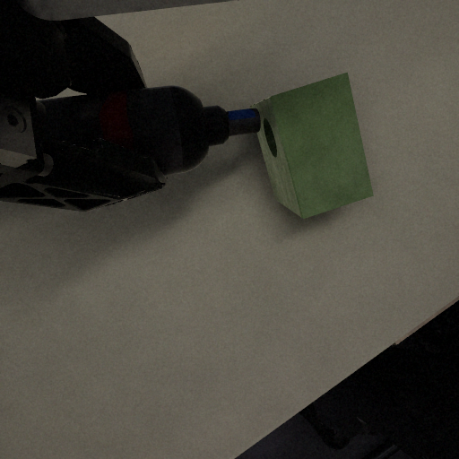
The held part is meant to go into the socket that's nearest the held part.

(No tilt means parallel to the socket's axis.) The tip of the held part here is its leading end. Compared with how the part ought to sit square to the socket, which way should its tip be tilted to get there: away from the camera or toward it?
Toward it
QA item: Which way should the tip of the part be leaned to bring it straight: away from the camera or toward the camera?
The tip should be leaned 8° toward the camera.
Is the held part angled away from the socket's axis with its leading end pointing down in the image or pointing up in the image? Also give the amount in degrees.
Down, 9°
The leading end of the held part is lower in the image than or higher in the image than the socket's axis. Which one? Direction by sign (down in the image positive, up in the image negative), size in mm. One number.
-9
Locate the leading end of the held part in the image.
(257, 120)
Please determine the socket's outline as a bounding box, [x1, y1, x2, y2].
[263, 118, 277, 157]
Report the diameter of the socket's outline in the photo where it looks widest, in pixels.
41 px
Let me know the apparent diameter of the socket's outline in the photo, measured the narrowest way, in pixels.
8 px
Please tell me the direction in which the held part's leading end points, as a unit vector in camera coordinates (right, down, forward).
[0.96, -0.18, 0.20]
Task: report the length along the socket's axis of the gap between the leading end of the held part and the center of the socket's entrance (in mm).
3 mm
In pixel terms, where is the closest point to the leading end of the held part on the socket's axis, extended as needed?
(263, 140)
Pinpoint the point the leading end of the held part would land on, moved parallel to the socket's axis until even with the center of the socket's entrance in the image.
(263, 118)
